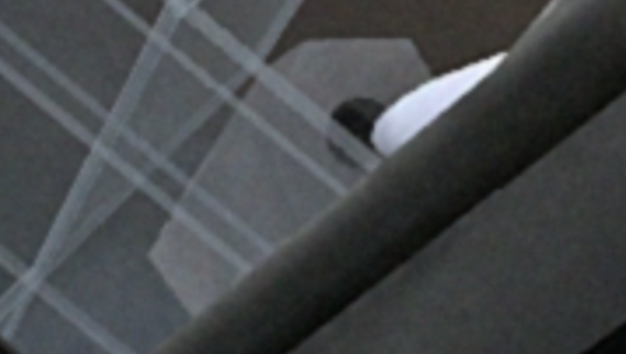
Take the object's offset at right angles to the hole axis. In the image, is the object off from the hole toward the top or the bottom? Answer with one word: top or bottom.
bottom
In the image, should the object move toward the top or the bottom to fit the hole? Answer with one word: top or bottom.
top
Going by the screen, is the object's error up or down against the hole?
The error is down on the screen.
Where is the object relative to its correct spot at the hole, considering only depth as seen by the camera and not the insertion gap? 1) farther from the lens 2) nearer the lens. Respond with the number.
1
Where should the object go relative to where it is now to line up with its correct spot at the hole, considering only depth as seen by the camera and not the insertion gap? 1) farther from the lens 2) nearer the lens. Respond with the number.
2
